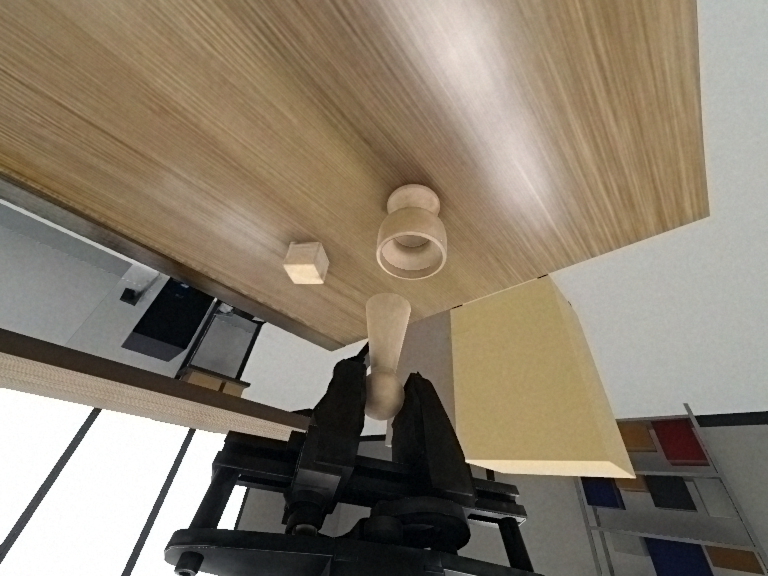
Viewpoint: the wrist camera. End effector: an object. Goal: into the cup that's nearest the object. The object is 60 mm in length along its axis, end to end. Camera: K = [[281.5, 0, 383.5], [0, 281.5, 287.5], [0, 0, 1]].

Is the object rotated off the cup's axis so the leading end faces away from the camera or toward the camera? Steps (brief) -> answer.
Leading end at [388, 307]
50 mm back along its center line: [381, 396]
If it were straight, that would be at [378, 401]
The difference has a component of 4.4 px toward the camera
At about 0.64 px/mm, that's 4.4 / 0.64 = 6.9 mm
Its rear end leans asin(6.9 / 50) = 8° that way, so its leading end points away from the camera
=> away
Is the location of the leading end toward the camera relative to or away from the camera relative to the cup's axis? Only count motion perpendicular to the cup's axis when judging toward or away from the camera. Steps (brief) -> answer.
Leading end at [388, 307], cup at [410, 258]
Gap along the axis ≈ 47.2 mm
Pushed straight in, it lands at [394, 247]
Its miss has a component of 10.0 px toward the camera
Scale that way ≈ 1.05 px/mm
Offset = 10.0 / 1.05 = 9.5 mm
=> toward
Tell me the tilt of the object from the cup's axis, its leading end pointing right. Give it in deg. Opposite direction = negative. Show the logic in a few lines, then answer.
Leading end at [388, 307]
50 mm back along its center line: [381, 396]
If it were straight, that would be at [378, 401]
The difference has a component of 2.9 px right
At about 2.27 px/mm, that's 2.9 / 2.27 = 1.3 mm
Its rear end leans asin(1.3 / 50) = 1° that way, so its leading end points left
=> -1
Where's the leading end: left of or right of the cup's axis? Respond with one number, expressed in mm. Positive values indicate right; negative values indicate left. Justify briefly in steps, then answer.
Leading end at [388, 307], cup at [410, 258]
Gap along the axis ≈ 47.2 mm
Pushed straight in, it lands at [394, 247]
Its miss has a component of 16.9 px left
Scale that way ≈ 1.5 px/mm
Offset = 16.9 / 1.5 = 11.3 mm
=> -11.3
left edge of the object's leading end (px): [365, 306]
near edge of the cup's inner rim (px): [413, 234]
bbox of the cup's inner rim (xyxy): [379, 235, 442, 277]
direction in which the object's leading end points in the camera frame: [0.07, -0.71, 0.70]
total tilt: 8°
